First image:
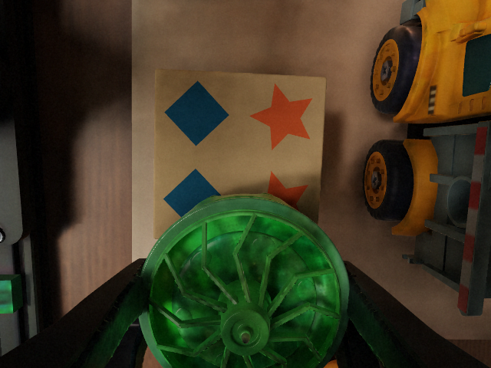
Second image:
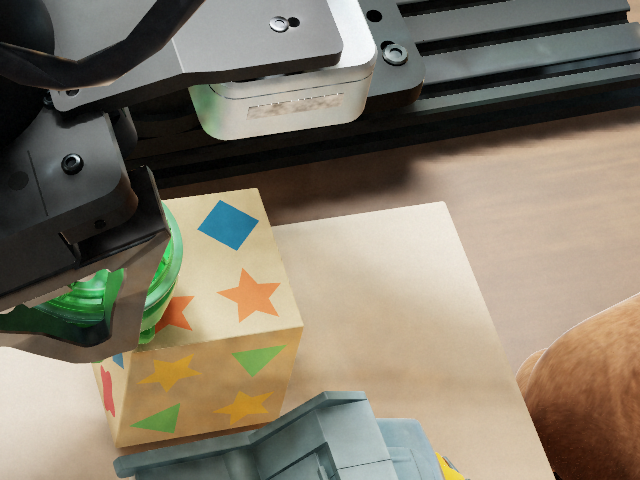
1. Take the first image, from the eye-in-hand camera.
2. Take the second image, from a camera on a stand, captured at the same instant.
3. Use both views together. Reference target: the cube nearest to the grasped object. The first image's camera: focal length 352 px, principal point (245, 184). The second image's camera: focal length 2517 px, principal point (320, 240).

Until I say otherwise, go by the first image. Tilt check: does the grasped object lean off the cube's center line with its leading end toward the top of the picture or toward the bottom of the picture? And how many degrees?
1 deg up
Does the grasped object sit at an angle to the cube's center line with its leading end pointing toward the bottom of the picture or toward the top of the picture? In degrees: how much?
1 deg up
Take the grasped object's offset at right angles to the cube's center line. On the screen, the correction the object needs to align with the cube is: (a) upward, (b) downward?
(a) upward
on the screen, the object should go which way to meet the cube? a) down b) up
b
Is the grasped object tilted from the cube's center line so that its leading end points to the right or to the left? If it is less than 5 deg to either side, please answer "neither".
neither
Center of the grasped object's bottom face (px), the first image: (243, 271)
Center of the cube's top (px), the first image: (238, 159)
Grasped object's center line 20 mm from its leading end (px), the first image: (244, 301)
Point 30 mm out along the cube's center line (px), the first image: (241, 164)
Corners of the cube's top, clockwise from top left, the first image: (153, 66), (329, 75), (318, 245), (151, 240)
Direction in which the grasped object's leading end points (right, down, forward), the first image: [-0.02, -0.12, 0.99]
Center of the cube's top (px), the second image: (197, 266)
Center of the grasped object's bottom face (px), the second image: (82, 290)
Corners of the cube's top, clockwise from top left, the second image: (89, 208), (258, 184), (306, 325), (132, 352)
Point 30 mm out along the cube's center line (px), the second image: (210, 201)
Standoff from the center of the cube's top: 0.0005 m
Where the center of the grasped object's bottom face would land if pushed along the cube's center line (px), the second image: (82, 291)
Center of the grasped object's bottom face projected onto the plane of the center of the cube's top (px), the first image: (243, 271)
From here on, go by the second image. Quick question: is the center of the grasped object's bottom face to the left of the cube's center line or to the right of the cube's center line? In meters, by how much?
0.0300 m left
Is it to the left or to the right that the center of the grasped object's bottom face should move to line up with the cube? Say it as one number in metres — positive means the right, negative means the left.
+0.0300
